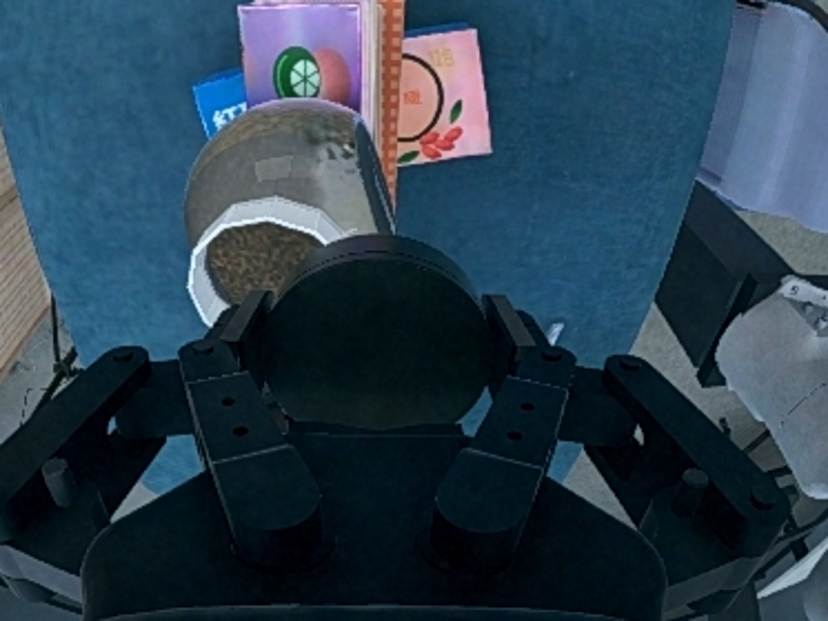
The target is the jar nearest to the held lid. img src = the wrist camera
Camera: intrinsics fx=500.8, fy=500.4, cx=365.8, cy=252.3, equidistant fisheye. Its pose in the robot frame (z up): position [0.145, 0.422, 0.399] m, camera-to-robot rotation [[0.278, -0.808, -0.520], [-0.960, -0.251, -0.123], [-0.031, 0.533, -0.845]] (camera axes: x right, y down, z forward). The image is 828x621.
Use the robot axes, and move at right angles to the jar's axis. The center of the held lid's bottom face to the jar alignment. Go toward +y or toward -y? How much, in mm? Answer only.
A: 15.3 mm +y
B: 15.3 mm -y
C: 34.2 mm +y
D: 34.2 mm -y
C

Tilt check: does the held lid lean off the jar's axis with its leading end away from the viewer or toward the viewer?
away

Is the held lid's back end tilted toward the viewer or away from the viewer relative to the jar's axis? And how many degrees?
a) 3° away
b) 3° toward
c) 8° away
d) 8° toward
d

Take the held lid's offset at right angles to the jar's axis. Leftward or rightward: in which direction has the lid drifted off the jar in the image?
Rightward

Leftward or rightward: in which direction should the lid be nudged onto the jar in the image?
Leftward

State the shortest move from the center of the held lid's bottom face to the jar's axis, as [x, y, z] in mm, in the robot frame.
[-7.5, 34.2, 0.0]

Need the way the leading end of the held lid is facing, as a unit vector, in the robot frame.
[-0.14, -0.04, -0.99]

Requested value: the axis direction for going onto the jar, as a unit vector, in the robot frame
[0.00, 0.00, -1.00]

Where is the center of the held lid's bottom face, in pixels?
(377, 333)

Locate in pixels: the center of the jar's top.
(270, 295)

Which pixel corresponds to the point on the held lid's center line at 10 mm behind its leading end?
(376, 352)

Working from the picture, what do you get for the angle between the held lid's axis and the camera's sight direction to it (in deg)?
33

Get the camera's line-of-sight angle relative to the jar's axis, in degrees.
39

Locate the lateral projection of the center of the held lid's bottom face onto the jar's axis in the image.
(262, 324)

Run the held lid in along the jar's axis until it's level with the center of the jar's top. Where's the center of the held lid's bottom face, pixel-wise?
(377, 303)
